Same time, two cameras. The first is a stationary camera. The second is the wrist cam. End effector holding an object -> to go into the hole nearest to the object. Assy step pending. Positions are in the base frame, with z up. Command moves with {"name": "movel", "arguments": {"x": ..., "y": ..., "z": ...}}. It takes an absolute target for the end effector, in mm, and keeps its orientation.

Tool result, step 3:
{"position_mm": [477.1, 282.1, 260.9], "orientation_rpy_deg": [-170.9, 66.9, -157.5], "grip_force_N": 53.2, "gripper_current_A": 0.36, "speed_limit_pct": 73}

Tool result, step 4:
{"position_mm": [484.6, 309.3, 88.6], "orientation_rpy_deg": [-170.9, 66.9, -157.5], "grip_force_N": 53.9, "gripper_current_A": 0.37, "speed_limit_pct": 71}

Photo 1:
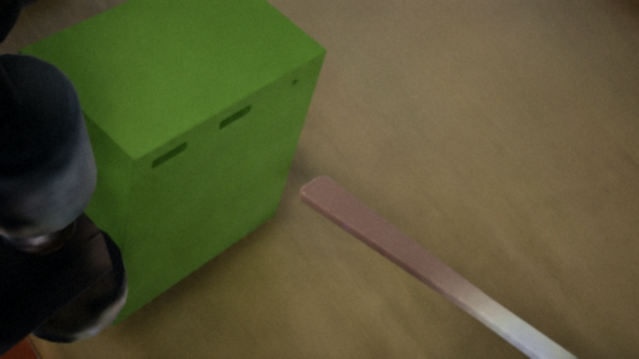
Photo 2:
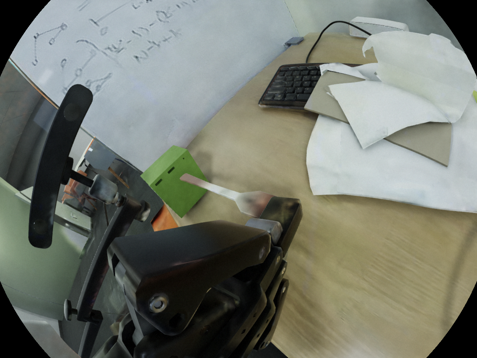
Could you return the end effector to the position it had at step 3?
{"name": "movel", "arguments": {"x": 477.1, "y": 282.1, "z": 260.9}}
